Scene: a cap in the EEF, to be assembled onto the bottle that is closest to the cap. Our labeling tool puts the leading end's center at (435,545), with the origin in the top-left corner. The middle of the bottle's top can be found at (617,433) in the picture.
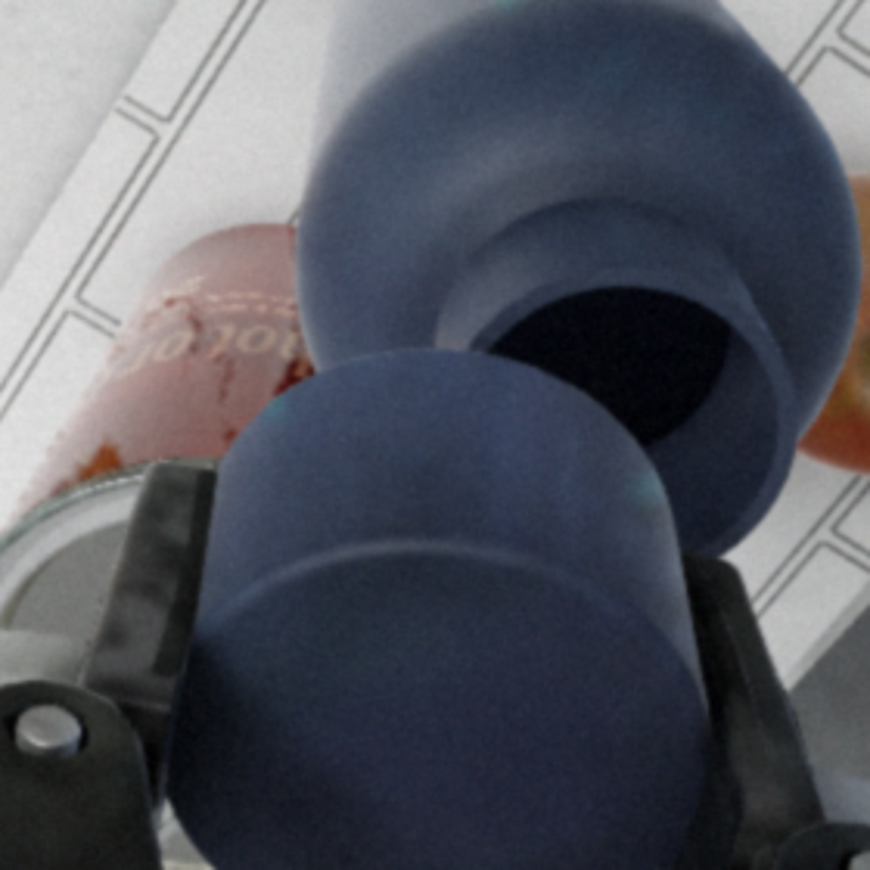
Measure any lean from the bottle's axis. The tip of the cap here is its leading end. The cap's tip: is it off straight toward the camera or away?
Toward, by 6°.
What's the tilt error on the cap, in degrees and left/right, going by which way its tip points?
3° right
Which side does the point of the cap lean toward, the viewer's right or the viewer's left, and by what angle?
The viewer's right, 3°
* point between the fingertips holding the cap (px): (424,588)
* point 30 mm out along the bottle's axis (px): (661,589)
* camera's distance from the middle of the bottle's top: 17.7 cm
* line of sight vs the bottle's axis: 27°
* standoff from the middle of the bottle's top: 22.7 mm
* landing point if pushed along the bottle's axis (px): (430,433)
